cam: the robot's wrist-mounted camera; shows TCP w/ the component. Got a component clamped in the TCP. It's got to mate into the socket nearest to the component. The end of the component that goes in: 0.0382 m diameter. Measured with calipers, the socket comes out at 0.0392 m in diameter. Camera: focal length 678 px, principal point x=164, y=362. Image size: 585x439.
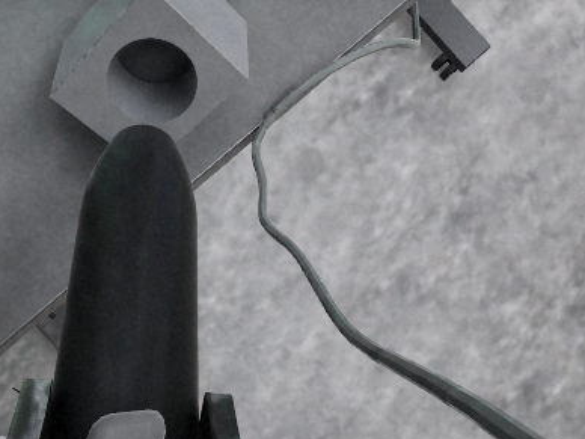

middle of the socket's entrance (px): x=151, y=83
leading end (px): x=143, y=152
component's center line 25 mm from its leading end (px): x=139, y=197
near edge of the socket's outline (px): x=156, y=38
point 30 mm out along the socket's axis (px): x=147, y=124
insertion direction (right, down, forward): [0.05, -0.80, 0.60]
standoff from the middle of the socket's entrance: 63.0 mm
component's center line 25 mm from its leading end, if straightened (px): x=138, y=197
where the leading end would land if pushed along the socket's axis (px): x=153, y=59

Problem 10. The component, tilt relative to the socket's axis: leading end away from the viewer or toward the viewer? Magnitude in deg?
0°

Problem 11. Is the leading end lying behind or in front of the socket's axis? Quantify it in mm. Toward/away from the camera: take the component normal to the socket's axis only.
10.5 mm in front

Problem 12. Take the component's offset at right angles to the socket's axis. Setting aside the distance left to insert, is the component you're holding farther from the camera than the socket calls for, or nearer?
Nearer

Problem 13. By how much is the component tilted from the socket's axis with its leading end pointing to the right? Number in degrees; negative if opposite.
-1
